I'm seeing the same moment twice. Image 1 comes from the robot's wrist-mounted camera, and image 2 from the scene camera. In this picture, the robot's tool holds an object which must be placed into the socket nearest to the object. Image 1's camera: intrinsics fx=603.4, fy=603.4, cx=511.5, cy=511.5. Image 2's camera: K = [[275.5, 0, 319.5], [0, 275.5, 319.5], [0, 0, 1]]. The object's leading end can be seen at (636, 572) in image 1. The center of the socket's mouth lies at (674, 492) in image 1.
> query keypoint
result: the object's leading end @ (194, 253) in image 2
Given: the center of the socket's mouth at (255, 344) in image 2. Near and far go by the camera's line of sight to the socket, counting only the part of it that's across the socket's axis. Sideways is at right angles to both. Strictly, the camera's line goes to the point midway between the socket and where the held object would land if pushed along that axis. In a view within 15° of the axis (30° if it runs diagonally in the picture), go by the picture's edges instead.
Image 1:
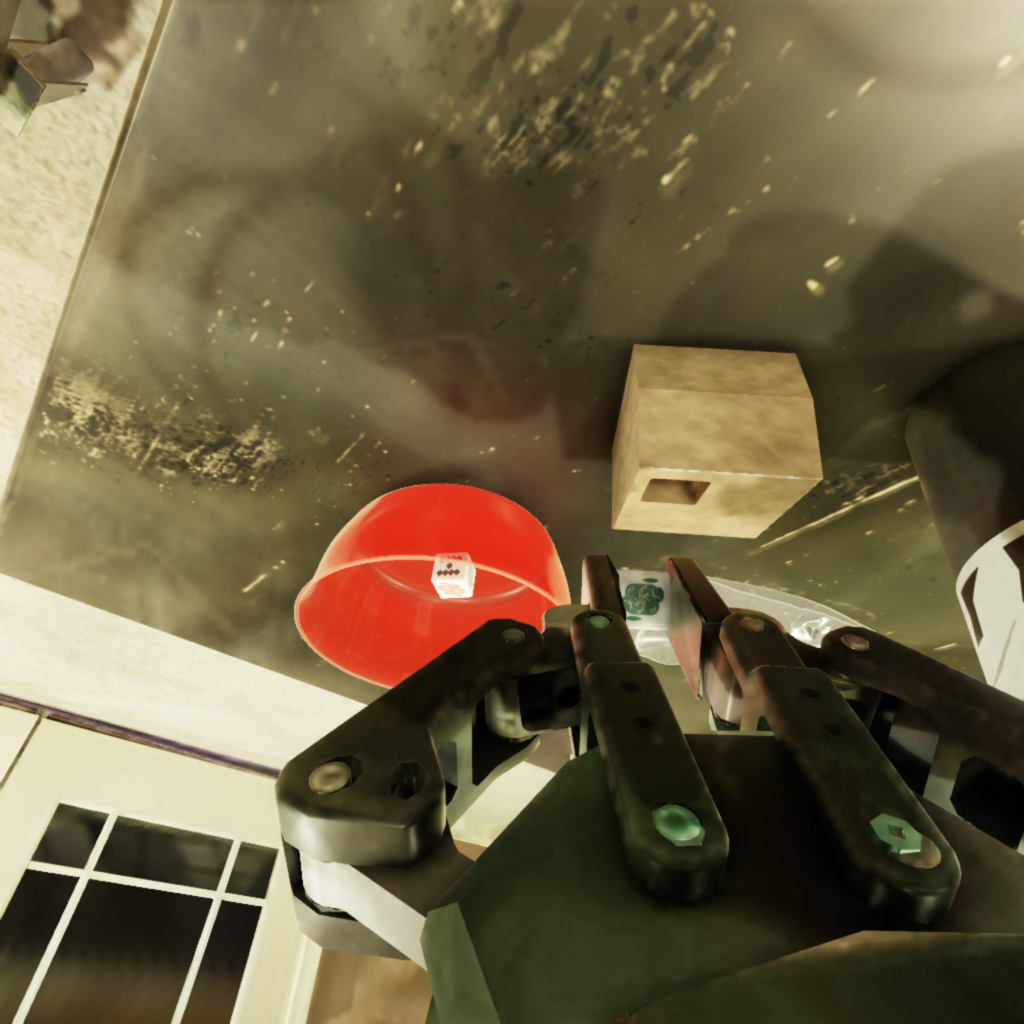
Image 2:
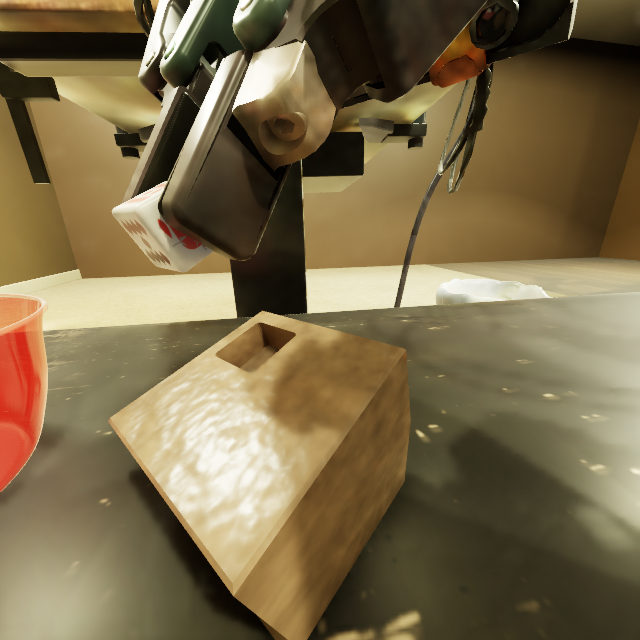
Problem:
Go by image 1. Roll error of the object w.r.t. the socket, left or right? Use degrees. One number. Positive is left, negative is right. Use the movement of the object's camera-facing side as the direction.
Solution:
0

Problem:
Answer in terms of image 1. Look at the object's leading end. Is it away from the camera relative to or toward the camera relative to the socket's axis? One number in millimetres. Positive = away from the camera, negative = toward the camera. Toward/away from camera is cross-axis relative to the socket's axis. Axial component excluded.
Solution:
-2.9

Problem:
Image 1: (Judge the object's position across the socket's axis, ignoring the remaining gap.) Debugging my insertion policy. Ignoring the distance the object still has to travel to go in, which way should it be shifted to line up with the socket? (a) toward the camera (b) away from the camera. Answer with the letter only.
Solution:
b

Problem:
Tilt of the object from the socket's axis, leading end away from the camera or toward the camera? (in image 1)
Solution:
toward

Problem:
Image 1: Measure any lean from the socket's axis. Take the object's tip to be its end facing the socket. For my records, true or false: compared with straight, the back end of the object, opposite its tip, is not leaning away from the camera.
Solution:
False

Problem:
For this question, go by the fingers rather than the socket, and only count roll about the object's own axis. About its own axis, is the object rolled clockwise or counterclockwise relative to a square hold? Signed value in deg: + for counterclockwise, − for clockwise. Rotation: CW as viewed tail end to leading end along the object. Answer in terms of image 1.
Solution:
0
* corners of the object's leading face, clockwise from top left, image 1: (604, 573), (613, 568), (671, 571), (658, 576)
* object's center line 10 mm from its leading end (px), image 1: (636, 608)
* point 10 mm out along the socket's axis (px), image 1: (674, 522)
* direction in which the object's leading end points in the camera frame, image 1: [0.05, -0.98, 0.19]
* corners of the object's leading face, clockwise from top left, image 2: (155, 268), (202, 236), (234, 237), (184, 275)
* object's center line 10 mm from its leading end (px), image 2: (169, 216)
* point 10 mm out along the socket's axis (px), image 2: (242, 314)
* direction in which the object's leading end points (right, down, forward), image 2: [0.31, 0.71, 0.64]
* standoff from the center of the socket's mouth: 26.3 mm
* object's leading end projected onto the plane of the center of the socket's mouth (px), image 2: (233, 334)
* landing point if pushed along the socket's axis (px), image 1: (636, 489)

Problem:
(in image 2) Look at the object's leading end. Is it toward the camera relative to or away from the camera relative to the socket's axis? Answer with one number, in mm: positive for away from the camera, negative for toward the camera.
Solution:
+10.5

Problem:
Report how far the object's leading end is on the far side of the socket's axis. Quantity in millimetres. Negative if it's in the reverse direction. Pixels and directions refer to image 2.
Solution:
+10.5

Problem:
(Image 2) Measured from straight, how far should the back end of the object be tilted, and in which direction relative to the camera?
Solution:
6°, away from the camera
